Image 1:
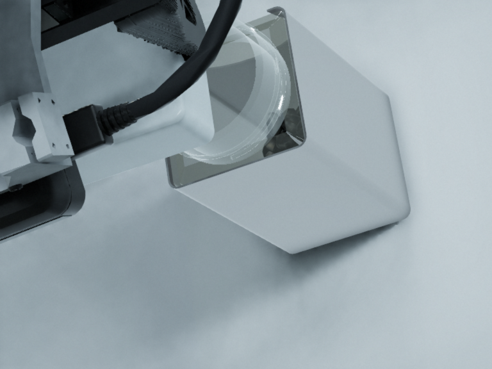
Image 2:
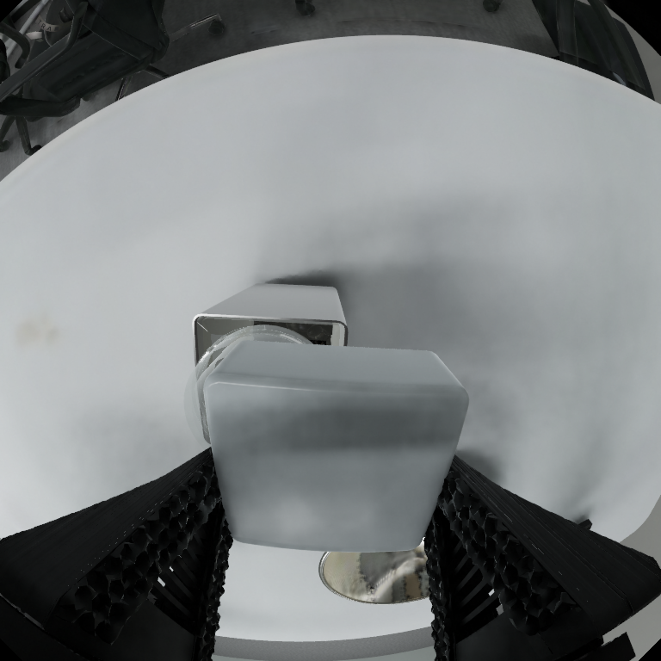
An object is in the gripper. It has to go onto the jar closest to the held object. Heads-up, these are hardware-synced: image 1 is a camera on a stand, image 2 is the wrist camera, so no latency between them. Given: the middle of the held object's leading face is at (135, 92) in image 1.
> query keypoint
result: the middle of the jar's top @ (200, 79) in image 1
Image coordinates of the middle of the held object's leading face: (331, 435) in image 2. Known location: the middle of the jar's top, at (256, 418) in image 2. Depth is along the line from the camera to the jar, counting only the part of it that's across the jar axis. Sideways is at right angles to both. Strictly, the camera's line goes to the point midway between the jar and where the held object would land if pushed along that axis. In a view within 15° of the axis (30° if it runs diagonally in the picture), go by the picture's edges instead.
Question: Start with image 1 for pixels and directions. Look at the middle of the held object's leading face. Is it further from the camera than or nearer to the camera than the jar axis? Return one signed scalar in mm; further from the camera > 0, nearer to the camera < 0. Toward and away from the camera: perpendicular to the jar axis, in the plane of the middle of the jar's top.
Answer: 17.4
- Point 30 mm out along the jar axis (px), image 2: (234, 479)

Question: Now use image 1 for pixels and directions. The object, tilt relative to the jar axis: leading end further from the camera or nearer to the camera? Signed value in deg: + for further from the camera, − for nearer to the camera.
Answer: 0.2

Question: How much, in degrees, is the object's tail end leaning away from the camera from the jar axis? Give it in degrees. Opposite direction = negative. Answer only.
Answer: -0.2
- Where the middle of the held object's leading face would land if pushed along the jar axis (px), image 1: (142, 97)
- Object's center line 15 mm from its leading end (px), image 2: (331, 466)

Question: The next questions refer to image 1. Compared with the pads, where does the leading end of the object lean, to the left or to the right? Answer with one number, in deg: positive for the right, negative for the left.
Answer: 0.7
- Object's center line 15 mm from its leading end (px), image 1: (115, 78)
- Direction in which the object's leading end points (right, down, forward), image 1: [0.44, 0.31, 0.85]

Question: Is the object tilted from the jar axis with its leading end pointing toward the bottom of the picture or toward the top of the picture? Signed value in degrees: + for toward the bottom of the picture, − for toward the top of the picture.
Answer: 2.0
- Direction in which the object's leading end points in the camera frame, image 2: [0.01, -0.28, 0.96]
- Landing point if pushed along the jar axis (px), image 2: (331, 426)

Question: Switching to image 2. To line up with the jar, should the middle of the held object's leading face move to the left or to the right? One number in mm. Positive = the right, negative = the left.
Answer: -24.5

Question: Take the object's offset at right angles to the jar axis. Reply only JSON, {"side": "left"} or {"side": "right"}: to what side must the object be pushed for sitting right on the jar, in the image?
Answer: {"side": "left"}
